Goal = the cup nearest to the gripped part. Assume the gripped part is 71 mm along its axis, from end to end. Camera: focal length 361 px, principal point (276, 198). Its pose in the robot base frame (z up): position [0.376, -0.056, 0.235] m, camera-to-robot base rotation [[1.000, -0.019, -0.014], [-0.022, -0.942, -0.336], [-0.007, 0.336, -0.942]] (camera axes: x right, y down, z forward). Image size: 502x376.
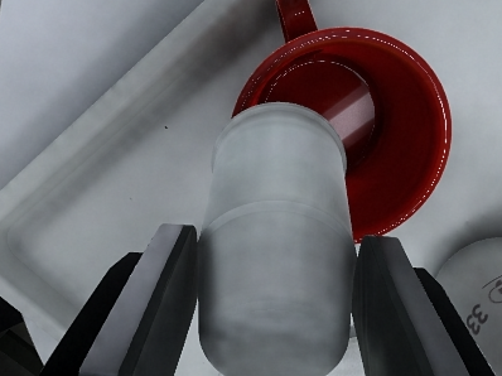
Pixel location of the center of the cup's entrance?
(340, 150)
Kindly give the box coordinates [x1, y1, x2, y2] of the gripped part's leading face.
[212, 101, 345, 219]
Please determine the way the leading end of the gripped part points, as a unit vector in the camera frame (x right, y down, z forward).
[0.02, -0.56, 0.83]
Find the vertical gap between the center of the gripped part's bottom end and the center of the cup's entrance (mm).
26.4 mm
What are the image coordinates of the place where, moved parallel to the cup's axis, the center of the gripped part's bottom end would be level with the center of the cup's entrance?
(278, 150)
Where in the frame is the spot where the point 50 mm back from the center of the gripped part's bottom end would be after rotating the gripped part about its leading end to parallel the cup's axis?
(278, 226)
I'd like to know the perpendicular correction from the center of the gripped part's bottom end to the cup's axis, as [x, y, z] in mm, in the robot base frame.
[25.3, -0.5, 0.0]
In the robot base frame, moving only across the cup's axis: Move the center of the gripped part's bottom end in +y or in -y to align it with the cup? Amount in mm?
-y, 0.5 mm
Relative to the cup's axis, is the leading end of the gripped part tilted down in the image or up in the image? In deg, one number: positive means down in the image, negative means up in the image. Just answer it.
-14
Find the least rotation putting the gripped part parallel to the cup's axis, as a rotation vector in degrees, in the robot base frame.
[-14, 1, 0]
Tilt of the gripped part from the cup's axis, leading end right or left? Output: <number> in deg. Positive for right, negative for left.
1
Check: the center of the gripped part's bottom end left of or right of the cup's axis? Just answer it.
left
